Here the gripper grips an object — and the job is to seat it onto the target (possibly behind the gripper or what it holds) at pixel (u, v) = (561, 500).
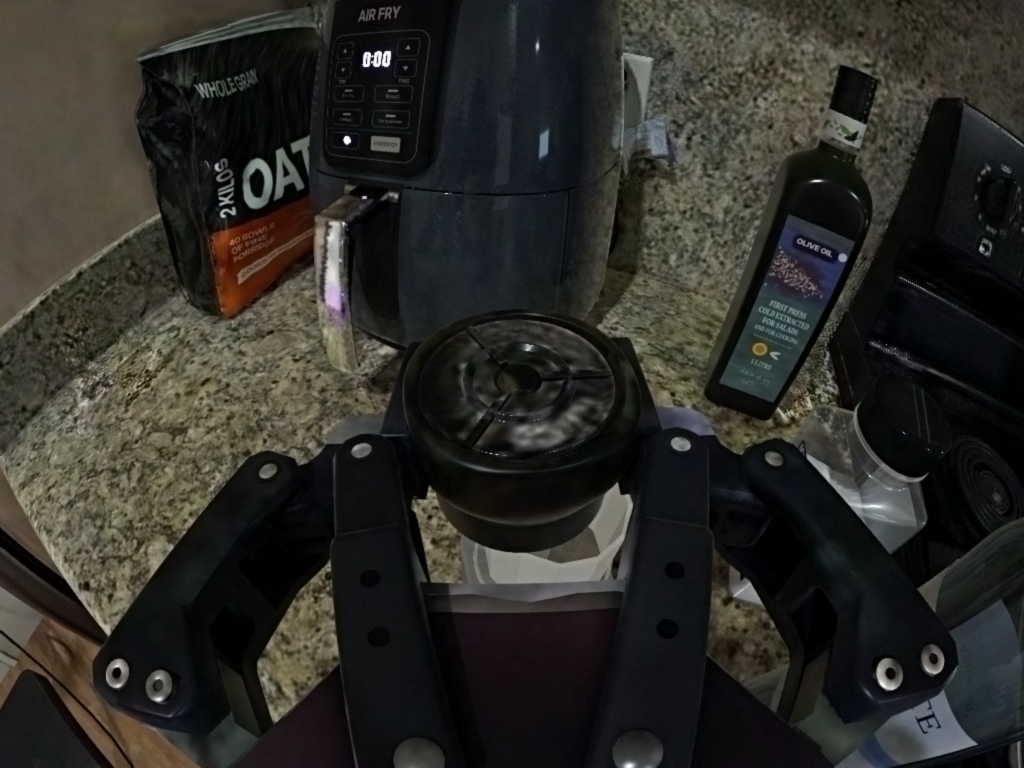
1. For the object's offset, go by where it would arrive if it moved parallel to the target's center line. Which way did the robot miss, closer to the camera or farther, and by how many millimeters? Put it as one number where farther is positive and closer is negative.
+1.5 mm
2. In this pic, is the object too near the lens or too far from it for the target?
Too far
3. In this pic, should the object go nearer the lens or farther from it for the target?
Nearer
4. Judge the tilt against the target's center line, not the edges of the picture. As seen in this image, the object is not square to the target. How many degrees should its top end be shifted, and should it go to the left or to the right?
4 degrees, to the right
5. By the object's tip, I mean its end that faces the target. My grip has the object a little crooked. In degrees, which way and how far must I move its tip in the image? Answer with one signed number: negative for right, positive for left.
4°
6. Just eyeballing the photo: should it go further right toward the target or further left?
It should go further right.
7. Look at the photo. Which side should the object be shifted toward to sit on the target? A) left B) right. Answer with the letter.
B
